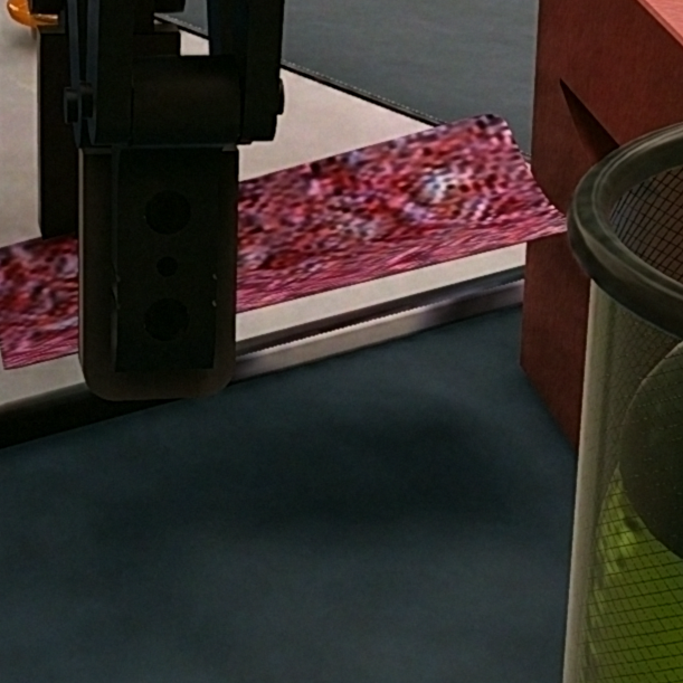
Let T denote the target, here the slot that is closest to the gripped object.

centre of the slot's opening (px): (606, 158)
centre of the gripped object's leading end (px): (544, 183)
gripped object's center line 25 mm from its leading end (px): (391, 223)
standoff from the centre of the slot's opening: 9.9 mm
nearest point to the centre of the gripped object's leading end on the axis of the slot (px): (545, 160)
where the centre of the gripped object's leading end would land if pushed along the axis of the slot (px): (605, 180)
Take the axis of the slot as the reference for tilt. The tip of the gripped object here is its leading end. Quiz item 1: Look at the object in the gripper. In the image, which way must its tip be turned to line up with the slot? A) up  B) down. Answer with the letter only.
B
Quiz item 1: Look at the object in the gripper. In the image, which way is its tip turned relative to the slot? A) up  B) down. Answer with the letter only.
A
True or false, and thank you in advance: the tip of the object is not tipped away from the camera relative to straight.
True
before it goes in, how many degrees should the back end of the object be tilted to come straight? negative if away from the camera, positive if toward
+5°
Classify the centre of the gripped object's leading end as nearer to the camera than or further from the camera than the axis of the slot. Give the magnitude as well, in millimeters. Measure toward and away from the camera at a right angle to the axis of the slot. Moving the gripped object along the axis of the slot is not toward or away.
1.0 mm further
